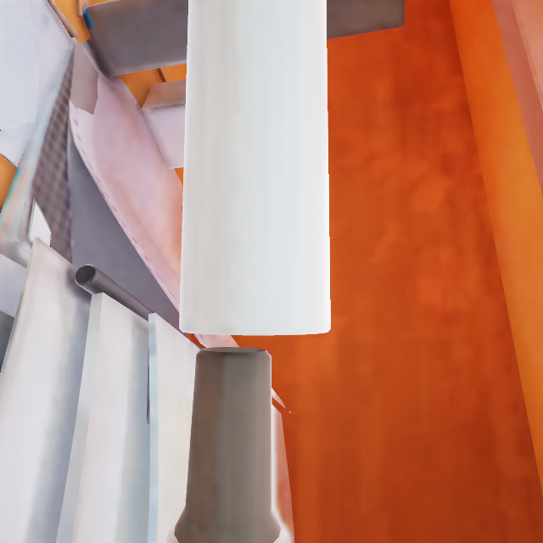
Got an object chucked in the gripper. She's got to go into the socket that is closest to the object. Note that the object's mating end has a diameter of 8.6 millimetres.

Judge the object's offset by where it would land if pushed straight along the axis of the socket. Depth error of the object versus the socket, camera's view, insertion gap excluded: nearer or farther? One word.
farther

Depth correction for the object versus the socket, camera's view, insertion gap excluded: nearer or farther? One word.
nearer

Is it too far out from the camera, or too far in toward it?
Too far out from the camera, 4.5 mm.

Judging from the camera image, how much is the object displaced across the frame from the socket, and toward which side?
2.2 mm toward the left

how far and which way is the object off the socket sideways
2.2 mm left

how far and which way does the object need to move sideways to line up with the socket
2.2 mm right

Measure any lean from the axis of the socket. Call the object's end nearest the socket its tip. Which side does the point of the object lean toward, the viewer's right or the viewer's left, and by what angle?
The viewer's right, 1.8°
